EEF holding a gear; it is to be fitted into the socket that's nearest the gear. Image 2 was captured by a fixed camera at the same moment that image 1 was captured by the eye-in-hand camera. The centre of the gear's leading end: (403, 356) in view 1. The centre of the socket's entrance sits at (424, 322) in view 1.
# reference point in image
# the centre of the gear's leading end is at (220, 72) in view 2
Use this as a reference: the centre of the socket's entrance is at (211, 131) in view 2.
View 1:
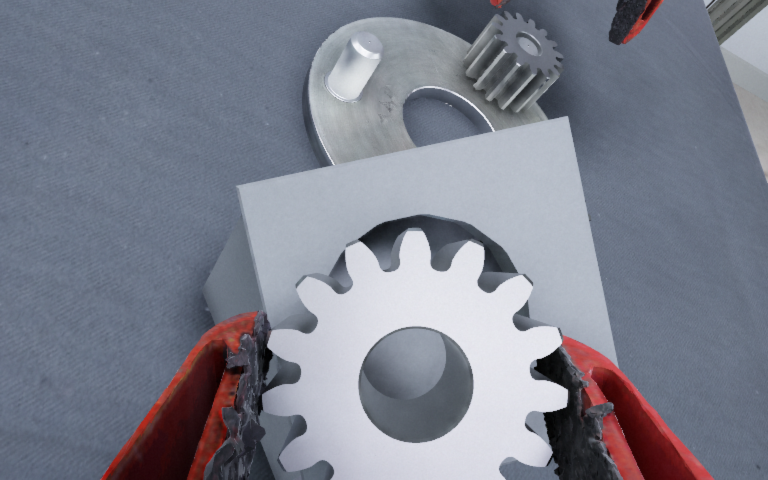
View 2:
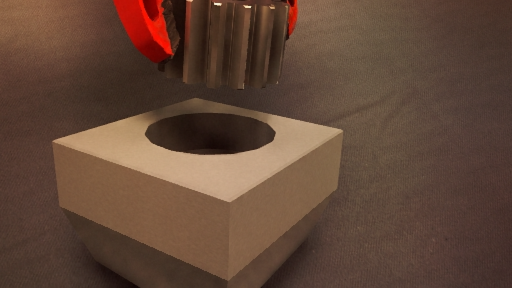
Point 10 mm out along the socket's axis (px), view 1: (431, 330)
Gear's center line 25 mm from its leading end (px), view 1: (416, 384)
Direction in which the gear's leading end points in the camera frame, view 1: [-0.04, 0.04, 1.00]
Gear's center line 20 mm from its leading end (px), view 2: (224, 13)
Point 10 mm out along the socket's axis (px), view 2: (211, 103)
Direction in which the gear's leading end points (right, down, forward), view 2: [-0.10, 0.92, 0.37]
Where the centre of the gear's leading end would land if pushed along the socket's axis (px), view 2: (219, 125)
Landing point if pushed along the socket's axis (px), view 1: (395, 335)

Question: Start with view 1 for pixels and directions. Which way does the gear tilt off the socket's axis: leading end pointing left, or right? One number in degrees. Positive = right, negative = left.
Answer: +1

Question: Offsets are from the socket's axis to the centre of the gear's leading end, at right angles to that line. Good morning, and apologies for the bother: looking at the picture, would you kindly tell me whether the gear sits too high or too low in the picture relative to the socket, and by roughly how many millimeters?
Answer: Too low, by 2.8 mm

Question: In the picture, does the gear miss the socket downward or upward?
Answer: It misses downward in the picture.

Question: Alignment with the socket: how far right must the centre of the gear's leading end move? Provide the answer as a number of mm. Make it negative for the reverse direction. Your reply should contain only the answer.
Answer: +6.2

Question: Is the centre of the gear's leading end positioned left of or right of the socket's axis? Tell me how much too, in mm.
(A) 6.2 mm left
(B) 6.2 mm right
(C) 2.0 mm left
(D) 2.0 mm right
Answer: A

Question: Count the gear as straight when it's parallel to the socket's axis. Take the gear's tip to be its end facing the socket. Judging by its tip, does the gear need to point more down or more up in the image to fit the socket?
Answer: up

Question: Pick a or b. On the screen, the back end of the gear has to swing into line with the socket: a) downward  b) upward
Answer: a

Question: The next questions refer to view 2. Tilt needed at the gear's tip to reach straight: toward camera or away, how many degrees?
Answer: Toward, 2°

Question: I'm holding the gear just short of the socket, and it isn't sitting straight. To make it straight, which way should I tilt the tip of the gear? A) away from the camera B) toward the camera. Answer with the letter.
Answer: B

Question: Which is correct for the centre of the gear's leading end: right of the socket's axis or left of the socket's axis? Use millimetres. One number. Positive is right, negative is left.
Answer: +2.9
